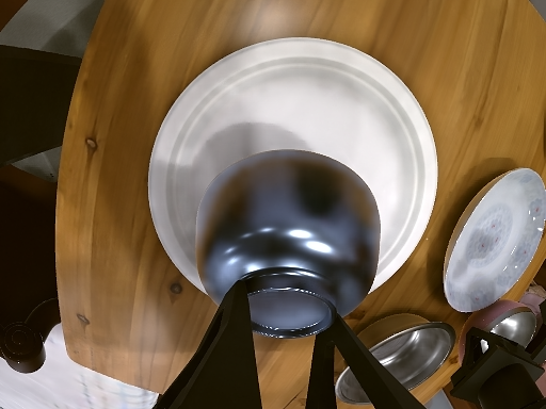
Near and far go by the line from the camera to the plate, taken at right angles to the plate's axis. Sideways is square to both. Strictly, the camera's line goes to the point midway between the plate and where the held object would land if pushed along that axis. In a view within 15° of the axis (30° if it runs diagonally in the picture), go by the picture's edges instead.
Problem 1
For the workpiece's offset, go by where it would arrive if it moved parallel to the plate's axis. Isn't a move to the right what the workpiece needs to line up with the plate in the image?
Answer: Yes
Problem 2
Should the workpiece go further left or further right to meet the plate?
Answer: right
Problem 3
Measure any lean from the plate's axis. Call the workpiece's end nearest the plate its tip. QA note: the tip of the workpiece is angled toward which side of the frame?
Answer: Right
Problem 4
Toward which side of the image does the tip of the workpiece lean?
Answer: Right
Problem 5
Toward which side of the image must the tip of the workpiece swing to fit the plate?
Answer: Left
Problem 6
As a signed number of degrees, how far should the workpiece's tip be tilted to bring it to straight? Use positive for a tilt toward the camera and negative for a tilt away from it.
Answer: -12°
